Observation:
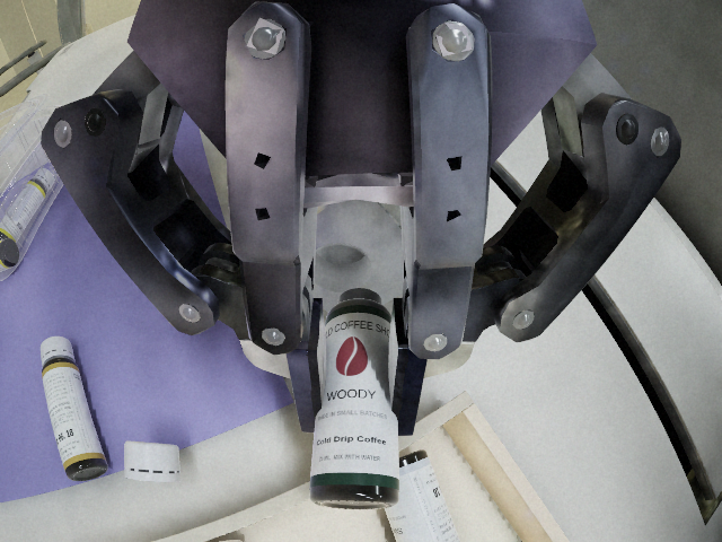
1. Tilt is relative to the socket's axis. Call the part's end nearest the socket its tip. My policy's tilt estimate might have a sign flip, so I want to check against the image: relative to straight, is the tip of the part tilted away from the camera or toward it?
The tip is tilted toward the camera.

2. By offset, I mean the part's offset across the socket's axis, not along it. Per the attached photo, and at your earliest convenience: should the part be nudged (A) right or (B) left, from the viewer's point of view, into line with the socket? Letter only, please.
B

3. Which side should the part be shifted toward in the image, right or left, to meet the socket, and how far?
Left, 8.3 mm

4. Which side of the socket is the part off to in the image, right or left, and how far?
Right, 8.3 mm

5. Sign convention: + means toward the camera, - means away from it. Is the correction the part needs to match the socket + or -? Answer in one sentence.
The correction is +.

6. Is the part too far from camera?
Yes

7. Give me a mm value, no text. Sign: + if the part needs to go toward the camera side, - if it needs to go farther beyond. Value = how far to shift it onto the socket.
4.2
